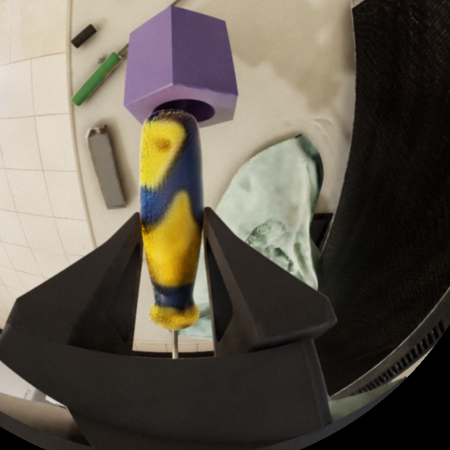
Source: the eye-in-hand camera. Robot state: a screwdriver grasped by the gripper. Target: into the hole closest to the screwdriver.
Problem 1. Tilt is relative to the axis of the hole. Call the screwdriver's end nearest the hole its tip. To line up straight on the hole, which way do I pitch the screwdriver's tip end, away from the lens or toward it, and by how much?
Away from the lens, 4°
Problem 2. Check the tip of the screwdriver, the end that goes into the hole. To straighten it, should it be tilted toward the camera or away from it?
Away from it
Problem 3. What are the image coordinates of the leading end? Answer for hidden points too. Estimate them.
[170, 114]
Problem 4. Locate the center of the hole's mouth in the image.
[183, 113]
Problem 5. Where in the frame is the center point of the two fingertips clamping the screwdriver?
[172, 218]
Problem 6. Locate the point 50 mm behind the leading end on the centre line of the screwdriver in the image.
[172, 216]
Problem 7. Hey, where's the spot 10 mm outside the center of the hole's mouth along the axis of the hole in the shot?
[184, 131]
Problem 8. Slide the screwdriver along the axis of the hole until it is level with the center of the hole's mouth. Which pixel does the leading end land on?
[170, 111]
